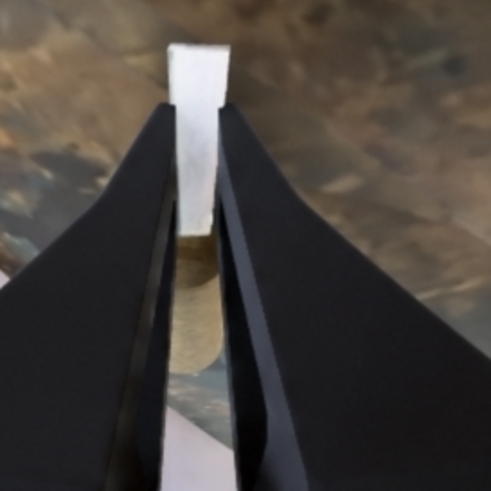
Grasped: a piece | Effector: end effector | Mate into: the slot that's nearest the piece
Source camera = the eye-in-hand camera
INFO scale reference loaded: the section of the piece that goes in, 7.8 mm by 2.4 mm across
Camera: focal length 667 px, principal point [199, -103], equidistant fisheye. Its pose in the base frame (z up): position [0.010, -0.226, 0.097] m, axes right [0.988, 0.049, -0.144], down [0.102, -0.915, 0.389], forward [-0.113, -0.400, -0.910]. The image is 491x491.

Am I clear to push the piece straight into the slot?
No. Swing the piece's rear end 12° nearer to the camera, pivoting on its leading end. Shift the piece 2.3 mm to the left. Then slide it straight in.
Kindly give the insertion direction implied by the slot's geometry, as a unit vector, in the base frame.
[0.04, -1.00, 0.00]
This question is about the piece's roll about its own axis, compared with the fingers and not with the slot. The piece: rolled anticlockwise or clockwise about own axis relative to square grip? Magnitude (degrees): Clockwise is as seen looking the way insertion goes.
9° clockwise
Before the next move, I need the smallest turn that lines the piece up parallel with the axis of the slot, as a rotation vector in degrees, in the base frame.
[12, 0, -1]
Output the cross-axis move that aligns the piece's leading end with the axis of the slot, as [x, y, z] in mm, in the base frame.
[-2.3, -0.1, 0.6]
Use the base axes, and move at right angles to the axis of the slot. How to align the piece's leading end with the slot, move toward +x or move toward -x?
-x
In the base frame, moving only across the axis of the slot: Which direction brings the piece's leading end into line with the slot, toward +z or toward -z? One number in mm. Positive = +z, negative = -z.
0.6
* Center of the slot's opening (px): [180, 252]
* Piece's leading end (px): [193, 234]
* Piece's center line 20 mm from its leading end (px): [195, 143]
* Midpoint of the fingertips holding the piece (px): [196, 129]
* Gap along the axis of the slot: 5.4 mm
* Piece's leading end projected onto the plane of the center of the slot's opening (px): [193, 251]
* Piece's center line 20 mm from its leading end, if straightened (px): [193, 158]
